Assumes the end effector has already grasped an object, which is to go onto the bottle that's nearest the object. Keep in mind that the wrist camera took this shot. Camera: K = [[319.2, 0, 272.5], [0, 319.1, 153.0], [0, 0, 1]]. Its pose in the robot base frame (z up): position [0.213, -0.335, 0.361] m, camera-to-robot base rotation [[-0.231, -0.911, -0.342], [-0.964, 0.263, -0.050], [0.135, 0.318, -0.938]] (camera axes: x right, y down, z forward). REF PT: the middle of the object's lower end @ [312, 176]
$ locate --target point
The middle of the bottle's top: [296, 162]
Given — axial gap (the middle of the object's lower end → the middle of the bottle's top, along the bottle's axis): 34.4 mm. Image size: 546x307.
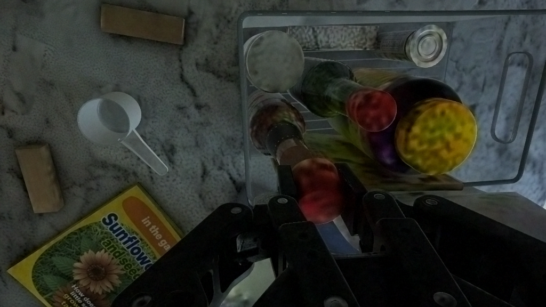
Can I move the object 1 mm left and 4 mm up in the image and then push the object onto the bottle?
Not yet. That move goes the wrong way. Tilt the object's back end 3° right and 20° up in the image, pivoting on its leading end. Shift the object 1 mm left and 4 mm down in the image. Then guide it straight on.
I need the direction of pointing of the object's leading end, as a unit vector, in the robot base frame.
[0.31, -0.13, -0.94]
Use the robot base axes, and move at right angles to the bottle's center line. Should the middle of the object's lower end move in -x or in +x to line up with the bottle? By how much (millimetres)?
4 mm -x
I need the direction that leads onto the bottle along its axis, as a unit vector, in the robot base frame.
[0.00, 0.00, -1.00]
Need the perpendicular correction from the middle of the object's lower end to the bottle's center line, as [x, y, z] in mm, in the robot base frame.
[-4.0, 2.1, 0.0]
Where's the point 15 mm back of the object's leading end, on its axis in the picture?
[317, 198]
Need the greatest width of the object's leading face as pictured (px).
50
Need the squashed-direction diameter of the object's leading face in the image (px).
36
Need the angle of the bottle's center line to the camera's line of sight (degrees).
24
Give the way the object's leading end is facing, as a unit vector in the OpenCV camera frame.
[-0.07, -0.62, 0.78]
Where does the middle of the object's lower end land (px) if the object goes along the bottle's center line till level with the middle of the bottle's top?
[298, 155]
